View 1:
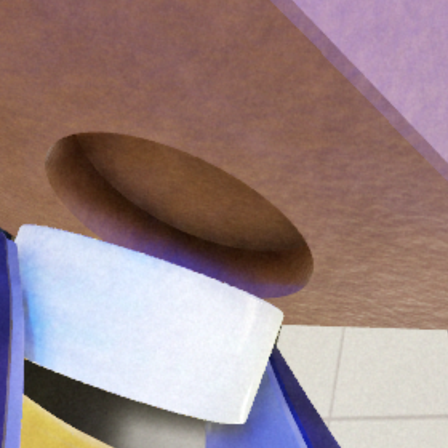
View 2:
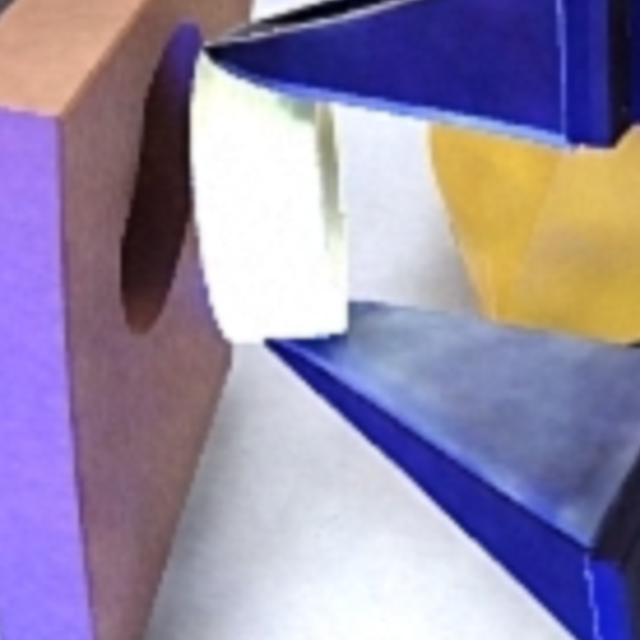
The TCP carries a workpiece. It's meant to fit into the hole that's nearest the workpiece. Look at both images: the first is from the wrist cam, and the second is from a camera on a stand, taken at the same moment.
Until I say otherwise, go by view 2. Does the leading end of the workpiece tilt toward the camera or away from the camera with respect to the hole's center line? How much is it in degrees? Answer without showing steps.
Toward, 0.7°
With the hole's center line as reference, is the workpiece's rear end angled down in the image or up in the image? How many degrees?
Up, 14.2°
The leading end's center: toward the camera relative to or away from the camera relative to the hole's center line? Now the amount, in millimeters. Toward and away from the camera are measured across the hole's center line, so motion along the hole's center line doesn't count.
Toward, 0.3 mm
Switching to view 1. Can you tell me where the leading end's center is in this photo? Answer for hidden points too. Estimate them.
(150, 271)
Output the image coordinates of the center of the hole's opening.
(171, 228)
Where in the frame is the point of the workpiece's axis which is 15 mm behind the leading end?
(121, 357)
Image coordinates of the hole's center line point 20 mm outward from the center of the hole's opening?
(121, 332)
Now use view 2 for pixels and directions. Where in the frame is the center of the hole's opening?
(165, 178)
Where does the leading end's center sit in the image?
(218, 191)
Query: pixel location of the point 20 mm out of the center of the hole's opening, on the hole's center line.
(289, 199)
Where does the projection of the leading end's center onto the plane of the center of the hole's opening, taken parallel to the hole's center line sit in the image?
(164, 182)
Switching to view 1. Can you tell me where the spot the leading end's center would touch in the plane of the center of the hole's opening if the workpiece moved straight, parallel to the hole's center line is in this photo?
(172, 226)
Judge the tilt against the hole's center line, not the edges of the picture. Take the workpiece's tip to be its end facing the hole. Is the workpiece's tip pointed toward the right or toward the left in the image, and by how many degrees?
Toward the left, 6.8°
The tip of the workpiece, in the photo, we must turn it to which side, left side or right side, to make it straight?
right
